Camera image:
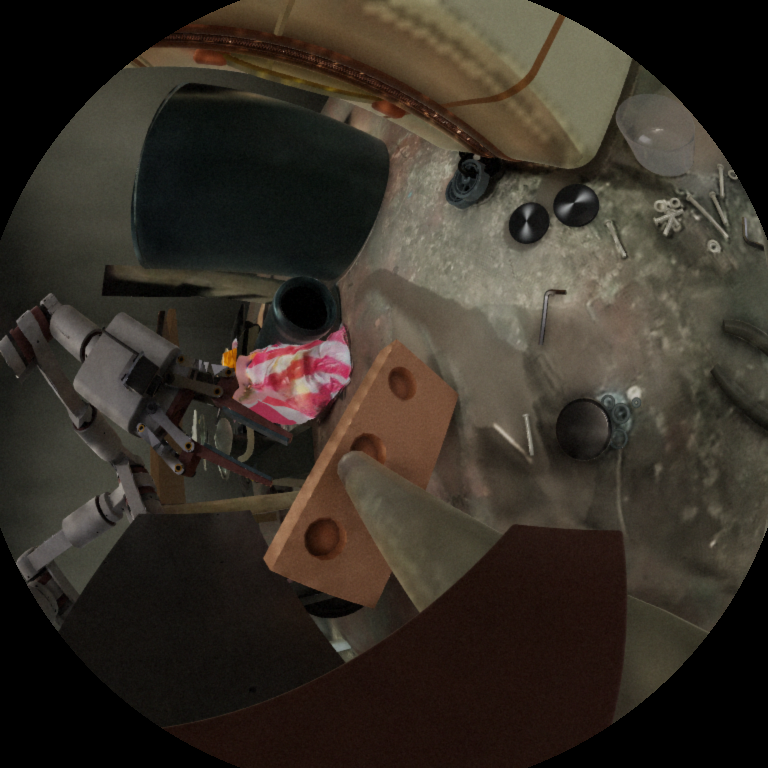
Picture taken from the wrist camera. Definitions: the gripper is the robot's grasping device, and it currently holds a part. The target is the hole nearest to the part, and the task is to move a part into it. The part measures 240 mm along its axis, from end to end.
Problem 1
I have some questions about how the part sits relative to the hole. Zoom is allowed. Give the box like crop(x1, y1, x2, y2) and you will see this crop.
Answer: crop(270, 350, 490, 570)
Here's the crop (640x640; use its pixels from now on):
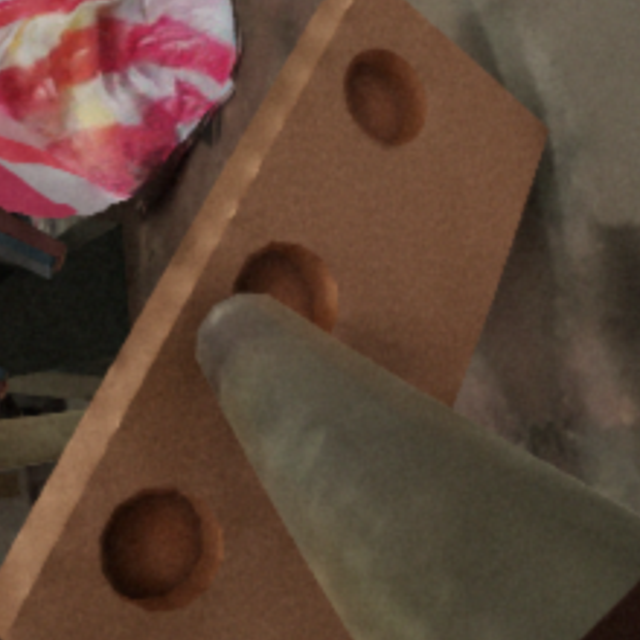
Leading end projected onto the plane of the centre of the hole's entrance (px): [234, 344]
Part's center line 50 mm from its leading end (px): [293, 399]
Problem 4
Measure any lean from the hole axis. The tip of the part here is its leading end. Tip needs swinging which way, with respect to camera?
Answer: Toward the camera.
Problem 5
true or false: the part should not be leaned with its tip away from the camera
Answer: true
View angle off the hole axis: 30 degrees
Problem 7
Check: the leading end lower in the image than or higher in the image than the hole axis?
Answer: Lower
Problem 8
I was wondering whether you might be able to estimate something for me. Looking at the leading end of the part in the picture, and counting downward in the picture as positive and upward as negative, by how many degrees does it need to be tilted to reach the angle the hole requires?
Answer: +13°
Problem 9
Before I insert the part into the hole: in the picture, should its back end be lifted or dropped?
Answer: Lifted
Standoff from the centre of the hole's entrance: 8.4 mm
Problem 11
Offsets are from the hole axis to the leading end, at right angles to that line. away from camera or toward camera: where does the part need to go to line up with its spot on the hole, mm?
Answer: away from camera, 17.9 mm
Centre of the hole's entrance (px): [287, 301]
